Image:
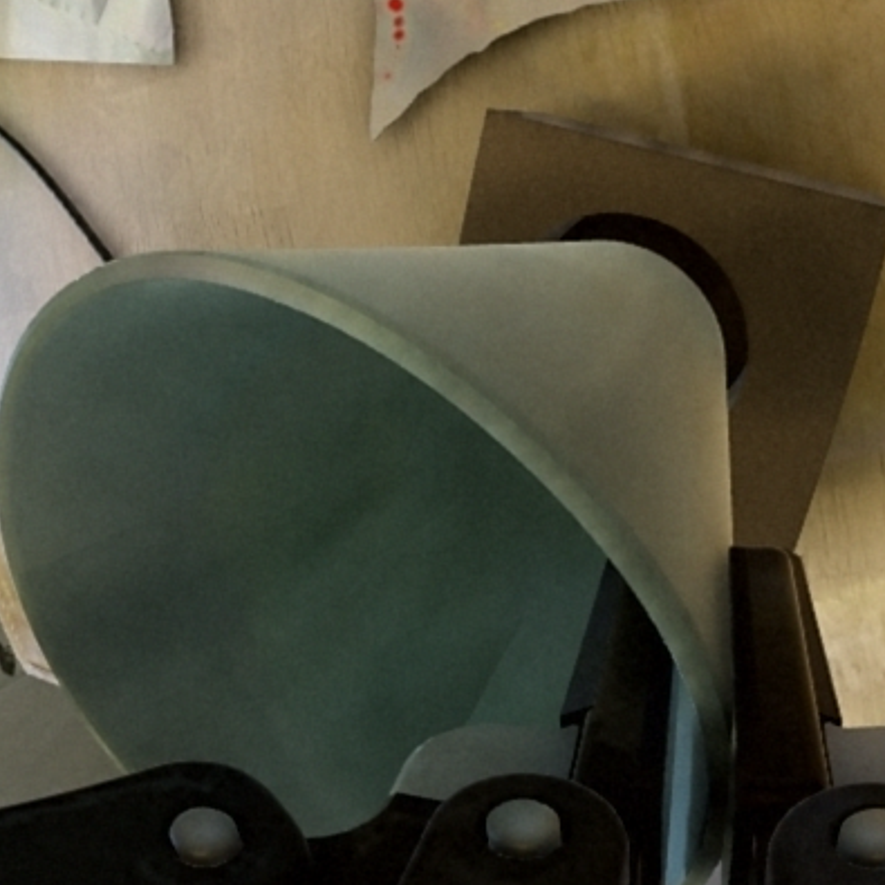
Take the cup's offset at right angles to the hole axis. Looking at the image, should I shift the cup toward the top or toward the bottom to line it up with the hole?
Shift it toward the bottom of the image.
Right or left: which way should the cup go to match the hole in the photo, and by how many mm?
Left, 2.8 mm
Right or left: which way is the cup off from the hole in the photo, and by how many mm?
Right, 2.8 mm
